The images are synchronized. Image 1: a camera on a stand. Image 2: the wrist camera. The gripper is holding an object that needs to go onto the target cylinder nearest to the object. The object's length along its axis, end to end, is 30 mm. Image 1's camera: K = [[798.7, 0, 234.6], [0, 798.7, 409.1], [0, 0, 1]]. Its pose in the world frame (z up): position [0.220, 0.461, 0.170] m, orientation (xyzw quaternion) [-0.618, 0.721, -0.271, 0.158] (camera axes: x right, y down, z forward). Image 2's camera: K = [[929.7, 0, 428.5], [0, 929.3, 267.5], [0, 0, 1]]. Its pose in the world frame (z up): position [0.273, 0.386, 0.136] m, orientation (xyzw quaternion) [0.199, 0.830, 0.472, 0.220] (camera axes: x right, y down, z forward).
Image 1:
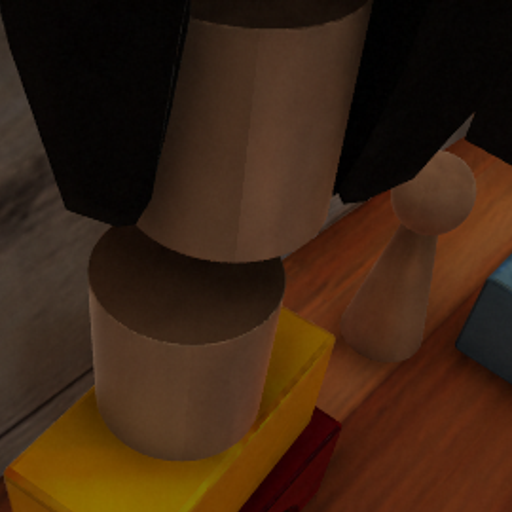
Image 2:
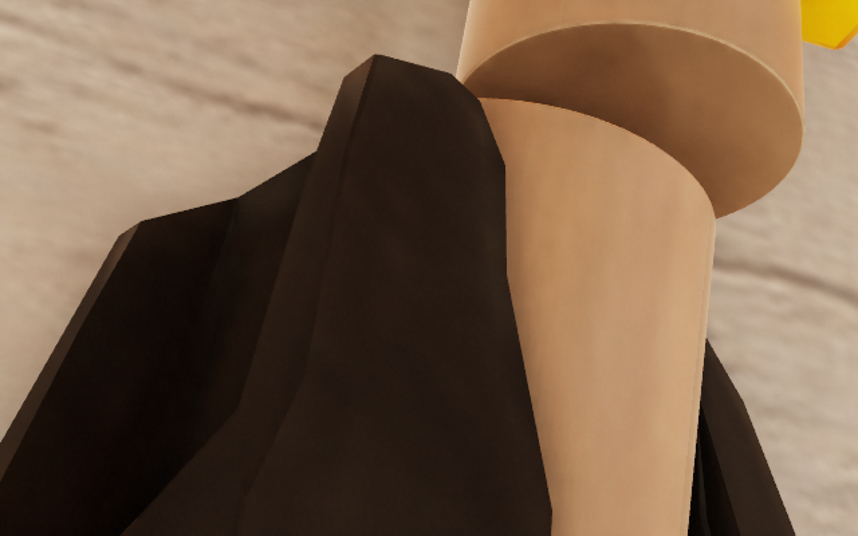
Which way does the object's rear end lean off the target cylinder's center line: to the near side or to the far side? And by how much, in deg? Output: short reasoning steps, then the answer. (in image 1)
Leading end at [225, 196]
20 mm back along its center line: [238, 56]
If it were straight, that would be at [242, 61]
The difference has a component of 5.0 px to the far side
At about 4.55 px/mm, that's 5.0 / 4.55 = 1.1 mm
Its rear end leans asin(1.1 / 20) = 3° that way, so its leading end points to the near side
Final answer: Far side, 3 degrees

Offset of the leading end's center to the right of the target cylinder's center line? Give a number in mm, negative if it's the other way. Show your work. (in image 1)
Leading end at [225, 196], target cylinder at [188, 269]
Gap along the axis ≈ 8.9 mm
Pushed straight on, it lands at [220, 243]
Its miss has a component of 29.1 px right
Scale that way ≈ 6.85 px/mm
Offset = 29.1 / 6.85 = 4.2 mm
Final answer: 4.2

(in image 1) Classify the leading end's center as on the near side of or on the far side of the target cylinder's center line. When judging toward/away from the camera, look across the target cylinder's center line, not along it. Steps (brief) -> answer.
Image 1: leading end at [225, 196], target cylinder at [188, 269]
Image 2: leading end at [521, 210], target cylinder at [618, 144]
Let g be the gap along the axis, d the offset away from image 1's camera, and s the offset to the right in image 1
s ≈ 4.3 mm
In image 1 it looks 10.5 mm out along the axis: 0.72 g + 0.69 d - 0.02 s = 10.5
In image 2 it looks -6.8 mm across the axis (right is positive): -0.98 d - 0.22 s = -6.8
Solving: g = 9.0 mm, d = 6.0 mm
Final answer: Far side

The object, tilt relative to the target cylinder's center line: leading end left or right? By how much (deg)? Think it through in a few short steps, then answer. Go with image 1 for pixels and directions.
Leading end at [225, 196]
20 mm back along its center line: [238, 56]
If it were straight, that would be at [242, 61]
The difference has a component of 4.4 px left
At about 8.35 px/mm, that's 4.4 / 8.35 = 0.5 mm
Its rear end leans asin(0.5 / 20) = 1° that way, so its leading end points right
Final answer: Right, 1 degree
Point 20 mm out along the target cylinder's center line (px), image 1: [197, 151]
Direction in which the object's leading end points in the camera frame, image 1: [-0.08, 0.63, 0.77]
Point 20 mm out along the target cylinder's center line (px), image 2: [595, 367]
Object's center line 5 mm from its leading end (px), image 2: [509, 267]
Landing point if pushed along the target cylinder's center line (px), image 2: [535, 118]
